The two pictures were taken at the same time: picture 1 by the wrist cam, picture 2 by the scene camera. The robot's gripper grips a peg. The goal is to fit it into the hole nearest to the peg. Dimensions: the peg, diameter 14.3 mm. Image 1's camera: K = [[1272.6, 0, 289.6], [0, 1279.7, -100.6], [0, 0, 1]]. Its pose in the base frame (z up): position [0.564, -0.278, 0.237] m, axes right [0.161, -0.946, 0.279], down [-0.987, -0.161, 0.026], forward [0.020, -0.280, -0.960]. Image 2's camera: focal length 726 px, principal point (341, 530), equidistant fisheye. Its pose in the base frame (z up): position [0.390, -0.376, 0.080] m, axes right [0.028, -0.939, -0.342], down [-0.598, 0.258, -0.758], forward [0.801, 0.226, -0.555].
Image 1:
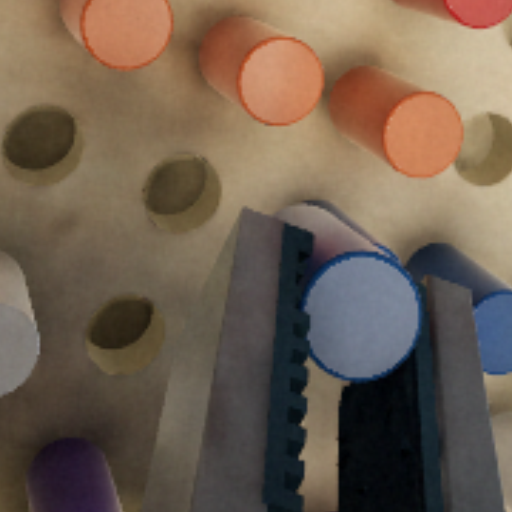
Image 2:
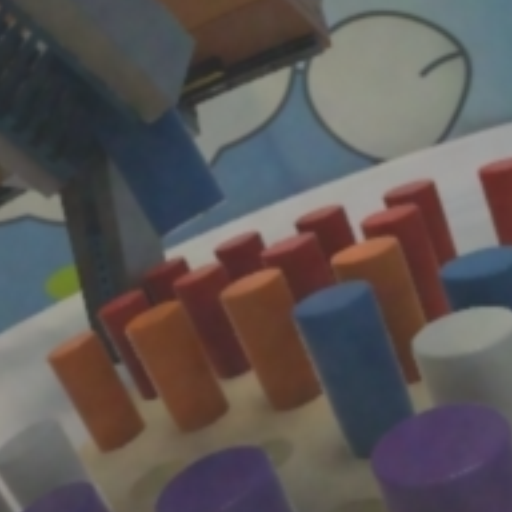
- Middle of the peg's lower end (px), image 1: (300, 255)
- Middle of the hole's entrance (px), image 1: (182, 193)
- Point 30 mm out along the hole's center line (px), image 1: (220, 241)
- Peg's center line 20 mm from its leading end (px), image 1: (327, 282)
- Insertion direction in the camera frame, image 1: [-0.28, -0.03, 0.96]
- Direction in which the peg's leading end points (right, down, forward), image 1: [-0.16, 0.10, 0.98]
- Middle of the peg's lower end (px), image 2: (193, 219)
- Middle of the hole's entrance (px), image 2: (261, 458)
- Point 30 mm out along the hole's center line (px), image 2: (197, 328)
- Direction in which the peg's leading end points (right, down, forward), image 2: [0.46, 0.77, 0.43]
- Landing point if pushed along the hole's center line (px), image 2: (293, 439)
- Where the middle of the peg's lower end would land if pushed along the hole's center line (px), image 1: (222, 175)
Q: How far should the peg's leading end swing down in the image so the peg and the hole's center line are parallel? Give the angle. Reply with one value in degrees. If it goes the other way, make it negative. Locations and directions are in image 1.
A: -7
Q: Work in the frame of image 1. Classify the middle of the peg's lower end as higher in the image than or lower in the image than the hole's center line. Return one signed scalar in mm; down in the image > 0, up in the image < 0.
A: -2.8
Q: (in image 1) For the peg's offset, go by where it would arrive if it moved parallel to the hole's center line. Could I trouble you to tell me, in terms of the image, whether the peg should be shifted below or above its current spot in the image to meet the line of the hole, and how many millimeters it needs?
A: Below, 2.8 mm
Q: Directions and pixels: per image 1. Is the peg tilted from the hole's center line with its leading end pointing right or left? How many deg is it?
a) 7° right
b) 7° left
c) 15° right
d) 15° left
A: a
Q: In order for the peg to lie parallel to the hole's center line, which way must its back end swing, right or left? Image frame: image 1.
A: Right
